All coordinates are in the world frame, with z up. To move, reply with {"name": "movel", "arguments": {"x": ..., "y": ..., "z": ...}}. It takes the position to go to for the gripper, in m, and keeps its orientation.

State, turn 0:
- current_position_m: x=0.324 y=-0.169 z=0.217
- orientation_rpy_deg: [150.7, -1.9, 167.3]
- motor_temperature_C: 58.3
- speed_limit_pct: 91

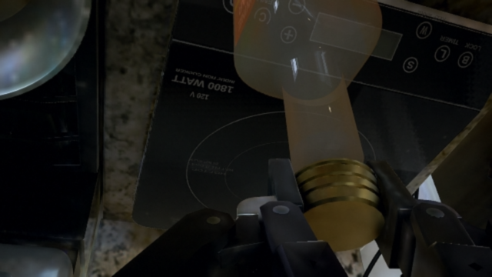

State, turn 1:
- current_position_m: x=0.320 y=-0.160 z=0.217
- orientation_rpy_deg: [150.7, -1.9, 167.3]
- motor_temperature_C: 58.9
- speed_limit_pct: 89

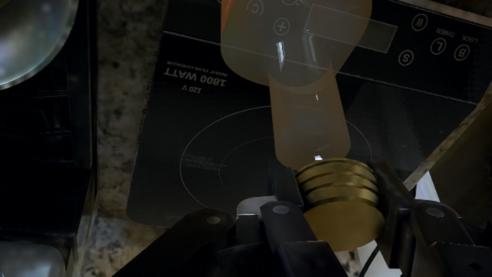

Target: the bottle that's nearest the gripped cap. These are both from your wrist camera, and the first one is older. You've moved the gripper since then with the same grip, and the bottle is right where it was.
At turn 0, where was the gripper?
x=0.324 y=-0.169 z=0.217
